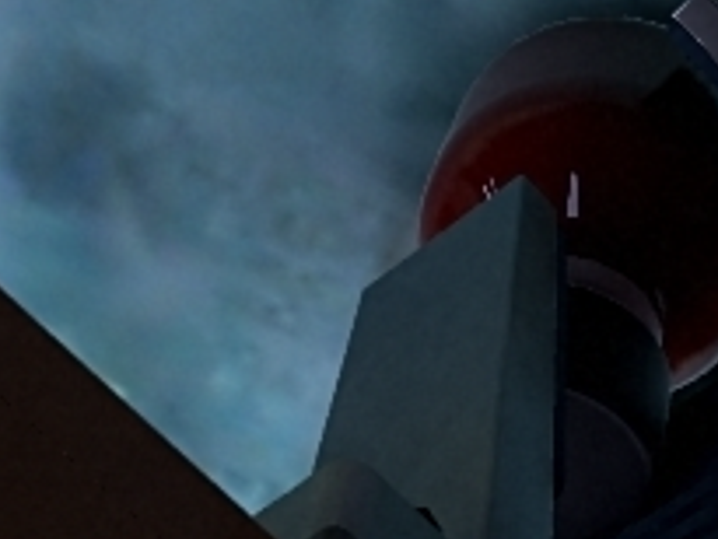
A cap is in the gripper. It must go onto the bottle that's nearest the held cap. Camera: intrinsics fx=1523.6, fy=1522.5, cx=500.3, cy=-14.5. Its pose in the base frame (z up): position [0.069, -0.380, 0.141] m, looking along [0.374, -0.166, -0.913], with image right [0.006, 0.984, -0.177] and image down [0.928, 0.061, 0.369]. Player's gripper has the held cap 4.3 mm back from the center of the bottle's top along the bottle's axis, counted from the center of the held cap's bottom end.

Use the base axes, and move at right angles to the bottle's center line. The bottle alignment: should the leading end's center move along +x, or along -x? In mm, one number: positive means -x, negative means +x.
-2
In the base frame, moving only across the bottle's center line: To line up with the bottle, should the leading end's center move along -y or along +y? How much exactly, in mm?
0 mm
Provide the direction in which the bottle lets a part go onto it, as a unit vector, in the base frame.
[0.00, 0.00, -1.00]
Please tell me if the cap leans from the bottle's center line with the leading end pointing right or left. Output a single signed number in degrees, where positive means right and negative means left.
-1.7
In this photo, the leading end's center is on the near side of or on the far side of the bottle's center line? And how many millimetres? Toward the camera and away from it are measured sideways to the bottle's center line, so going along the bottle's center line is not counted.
Near side, 2 mm
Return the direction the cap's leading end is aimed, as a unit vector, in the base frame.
[-0.10, -0.01, -0.99]
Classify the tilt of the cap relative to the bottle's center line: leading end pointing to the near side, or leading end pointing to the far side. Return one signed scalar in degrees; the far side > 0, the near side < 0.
-5.8
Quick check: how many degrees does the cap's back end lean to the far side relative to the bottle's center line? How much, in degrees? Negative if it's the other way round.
+5.8
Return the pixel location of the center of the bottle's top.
(562,364)
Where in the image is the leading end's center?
(554,372)
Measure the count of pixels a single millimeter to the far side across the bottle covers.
7.2
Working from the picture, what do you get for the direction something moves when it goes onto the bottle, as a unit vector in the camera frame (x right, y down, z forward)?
[0.18, -0.37, 0.91]
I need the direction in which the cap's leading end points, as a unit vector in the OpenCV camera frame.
[0.16, -0.46, 0.87]
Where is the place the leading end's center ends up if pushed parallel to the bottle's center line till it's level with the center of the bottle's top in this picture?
(559,350)
